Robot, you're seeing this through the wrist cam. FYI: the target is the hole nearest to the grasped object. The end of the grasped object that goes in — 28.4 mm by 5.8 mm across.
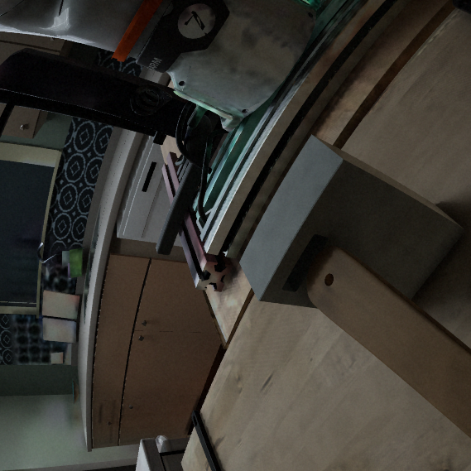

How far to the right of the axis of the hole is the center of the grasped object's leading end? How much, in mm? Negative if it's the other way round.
4

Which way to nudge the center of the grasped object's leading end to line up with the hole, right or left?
left

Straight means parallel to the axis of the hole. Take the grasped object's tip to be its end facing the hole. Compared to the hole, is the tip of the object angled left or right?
Left.

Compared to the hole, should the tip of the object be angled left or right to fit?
Right.

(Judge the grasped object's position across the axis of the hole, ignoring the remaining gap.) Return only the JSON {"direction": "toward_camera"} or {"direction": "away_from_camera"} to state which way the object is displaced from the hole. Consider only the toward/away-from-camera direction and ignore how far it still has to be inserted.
{"direction": "away_from_camera"}

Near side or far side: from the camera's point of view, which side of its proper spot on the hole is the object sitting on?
Far side
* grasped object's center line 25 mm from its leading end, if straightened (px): (339, 298)
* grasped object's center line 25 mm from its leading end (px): (346, 291)
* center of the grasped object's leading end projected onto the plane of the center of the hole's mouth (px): (314, 264)
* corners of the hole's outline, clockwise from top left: (314, 233), (329, 238), (296, 292), (280, 289)

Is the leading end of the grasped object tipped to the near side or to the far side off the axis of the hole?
far side

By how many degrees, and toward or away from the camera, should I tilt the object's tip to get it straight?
3.1 degrees, toward the camera.
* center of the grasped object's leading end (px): (315, 265)

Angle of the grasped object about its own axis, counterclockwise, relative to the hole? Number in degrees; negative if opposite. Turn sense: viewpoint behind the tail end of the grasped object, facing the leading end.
0.6
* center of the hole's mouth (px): (304, 264)
